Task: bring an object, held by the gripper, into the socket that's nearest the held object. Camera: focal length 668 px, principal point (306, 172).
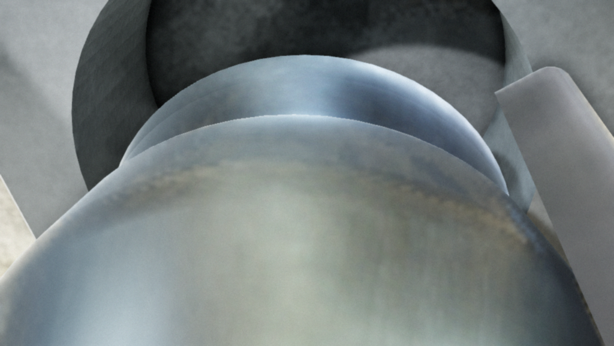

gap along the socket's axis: 2.6 mm
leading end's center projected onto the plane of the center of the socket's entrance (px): (310, 231)
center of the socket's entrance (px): (300, 160)
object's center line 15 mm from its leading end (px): (302, 333)
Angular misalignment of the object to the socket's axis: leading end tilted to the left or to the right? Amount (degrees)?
left, 3°
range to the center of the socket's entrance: 7.6 cm
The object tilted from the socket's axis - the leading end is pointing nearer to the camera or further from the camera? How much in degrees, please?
further, 1°
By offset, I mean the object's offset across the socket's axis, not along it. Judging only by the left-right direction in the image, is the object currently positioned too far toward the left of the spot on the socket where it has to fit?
No
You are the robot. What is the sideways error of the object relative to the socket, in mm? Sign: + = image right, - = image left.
+2.9 mm
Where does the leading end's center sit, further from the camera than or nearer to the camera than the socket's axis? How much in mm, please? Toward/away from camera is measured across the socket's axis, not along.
further, 9.4 mm
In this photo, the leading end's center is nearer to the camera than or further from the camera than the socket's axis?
further
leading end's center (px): (308, 244)
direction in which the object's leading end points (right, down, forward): [0.05, -0.49, 0.87]
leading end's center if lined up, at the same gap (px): (297, 171)
